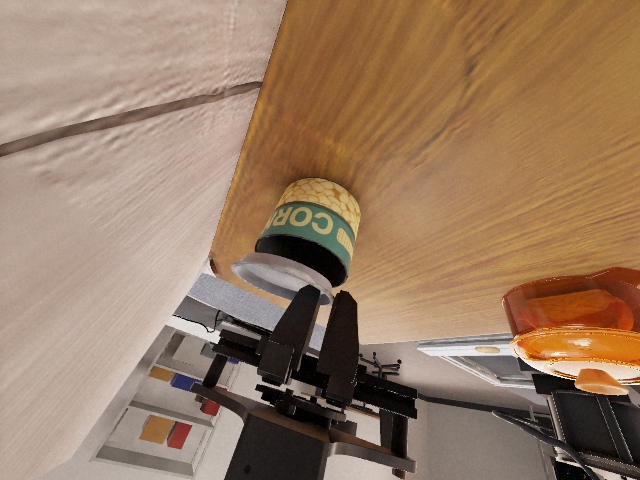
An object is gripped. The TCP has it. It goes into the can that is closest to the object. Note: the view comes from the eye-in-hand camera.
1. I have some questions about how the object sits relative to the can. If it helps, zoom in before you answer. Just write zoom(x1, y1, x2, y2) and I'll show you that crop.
zoom(190, 180, 410, 400)
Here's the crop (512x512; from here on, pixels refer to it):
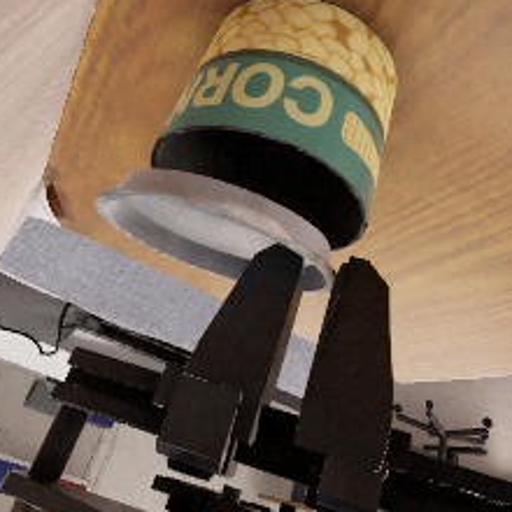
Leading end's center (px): [226, 221]
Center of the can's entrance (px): [256, 199]
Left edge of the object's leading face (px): [123, 184]
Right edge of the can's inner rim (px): [356, 237]
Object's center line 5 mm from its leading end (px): [220, 238]
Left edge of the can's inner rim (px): [154, 160]
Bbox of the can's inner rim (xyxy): [154, 128, 362, 252]
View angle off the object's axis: 74.0°
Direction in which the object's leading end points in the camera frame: [0.28, -0.84, 0.46]
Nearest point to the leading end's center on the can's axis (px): [245, 229]
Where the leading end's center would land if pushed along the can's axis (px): [238, 191]
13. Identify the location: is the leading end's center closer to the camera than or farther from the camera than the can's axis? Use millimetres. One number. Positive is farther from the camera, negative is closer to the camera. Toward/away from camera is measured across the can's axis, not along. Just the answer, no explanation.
-0.7
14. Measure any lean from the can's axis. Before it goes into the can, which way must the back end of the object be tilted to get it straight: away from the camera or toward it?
The back end must be tilted 8.8° toward the camera.
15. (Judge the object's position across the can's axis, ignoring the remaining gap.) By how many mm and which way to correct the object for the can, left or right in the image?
5.6 mm right
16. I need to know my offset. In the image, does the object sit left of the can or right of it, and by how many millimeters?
Left of it, 5.6 mm
